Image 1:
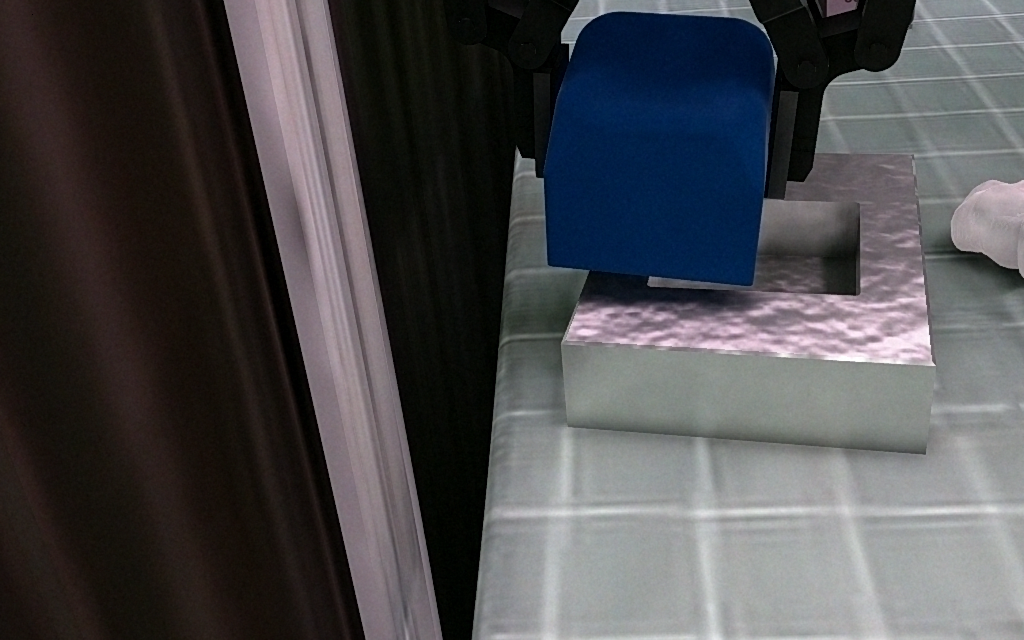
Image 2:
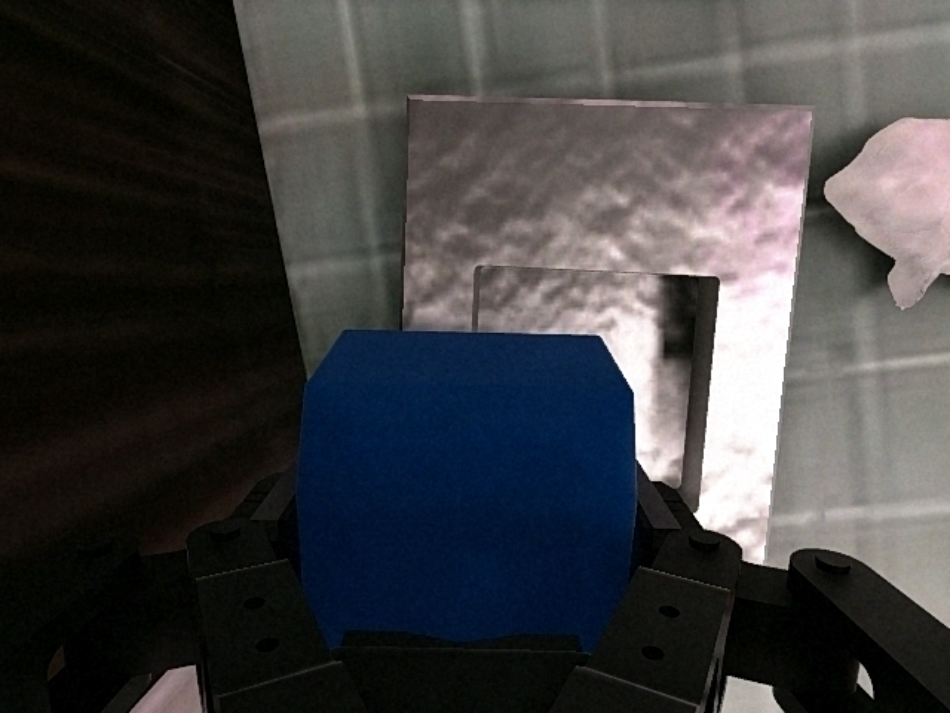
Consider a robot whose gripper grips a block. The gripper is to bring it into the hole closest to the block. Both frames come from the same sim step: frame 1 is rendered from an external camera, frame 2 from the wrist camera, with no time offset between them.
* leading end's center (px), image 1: (660, 212)
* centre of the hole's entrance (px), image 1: (758, 242)
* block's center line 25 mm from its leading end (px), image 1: (663, 149)
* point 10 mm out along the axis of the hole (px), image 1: (758, 215)
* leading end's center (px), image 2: (469, 450)
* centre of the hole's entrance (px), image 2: (587, 390)
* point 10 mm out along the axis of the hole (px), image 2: (590, 397)
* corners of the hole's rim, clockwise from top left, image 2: (474, 264), (720, 276), (698, 514), (463, 496)
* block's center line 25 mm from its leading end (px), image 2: (467, 502)
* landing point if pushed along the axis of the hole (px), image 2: (475, 434)
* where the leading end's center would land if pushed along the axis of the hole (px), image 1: (661, 259)
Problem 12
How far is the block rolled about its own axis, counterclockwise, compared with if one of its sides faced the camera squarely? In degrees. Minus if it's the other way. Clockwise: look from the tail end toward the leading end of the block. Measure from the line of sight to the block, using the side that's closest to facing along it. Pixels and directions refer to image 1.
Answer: -5
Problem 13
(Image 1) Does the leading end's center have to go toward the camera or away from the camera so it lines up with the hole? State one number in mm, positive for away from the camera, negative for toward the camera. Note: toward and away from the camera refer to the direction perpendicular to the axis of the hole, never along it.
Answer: 11.3
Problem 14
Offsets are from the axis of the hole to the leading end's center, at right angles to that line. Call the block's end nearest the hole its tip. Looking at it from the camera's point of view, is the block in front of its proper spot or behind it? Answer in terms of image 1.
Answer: front
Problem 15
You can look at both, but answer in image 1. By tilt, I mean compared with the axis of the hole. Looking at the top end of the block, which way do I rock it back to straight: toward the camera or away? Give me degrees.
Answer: Away from the camera, 12°
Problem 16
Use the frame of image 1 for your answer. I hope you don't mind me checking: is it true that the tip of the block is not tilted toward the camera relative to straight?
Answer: Yes
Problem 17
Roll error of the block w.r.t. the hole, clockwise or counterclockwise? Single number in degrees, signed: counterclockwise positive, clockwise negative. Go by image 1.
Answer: 1
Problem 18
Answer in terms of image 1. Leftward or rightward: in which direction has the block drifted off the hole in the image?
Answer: Leftward
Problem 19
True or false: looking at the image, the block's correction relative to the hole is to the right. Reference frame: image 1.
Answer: True
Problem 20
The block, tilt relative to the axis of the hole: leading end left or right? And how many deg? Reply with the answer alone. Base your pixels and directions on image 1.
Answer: 4° left
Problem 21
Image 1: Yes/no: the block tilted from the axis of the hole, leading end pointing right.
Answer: no
